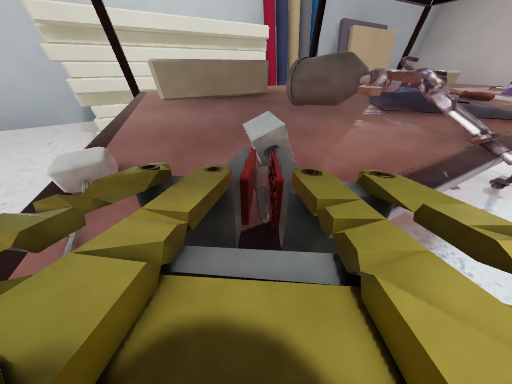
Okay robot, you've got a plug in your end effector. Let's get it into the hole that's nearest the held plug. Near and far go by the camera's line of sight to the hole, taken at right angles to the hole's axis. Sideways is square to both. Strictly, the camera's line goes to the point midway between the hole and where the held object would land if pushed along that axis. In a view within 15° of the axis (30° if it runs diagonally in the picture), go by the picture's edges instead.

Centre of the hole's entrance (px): [271, 151]
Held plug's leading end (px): [262, 164]
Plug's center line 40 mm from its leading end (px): [262, 204]
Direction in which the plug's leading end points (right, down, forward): [0.04, -0.73, 0.68]
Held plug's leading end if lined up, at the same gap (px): [272, 153]
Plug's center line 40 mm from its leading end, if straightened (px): [280, 197]
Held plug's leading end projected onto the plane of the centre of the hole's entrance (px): [261, 162]

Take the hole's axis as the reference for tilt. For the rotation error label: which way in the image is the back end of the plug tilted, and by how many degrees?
Left, 17°

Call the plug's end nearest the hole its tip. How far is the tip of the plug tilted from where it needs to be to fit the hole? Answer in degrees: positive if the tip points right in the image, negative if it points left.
+17°

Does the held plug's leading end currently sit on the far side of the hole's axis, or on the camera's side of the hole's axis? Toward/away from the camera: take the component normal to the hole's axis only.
Far side

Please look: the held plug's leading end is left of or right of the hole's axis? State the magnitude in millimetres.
Left, 10.9 mm

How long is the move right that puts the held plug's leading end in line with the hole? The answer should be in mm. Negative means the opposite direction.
10.9
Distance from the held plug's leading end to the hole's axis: 11.4 mm
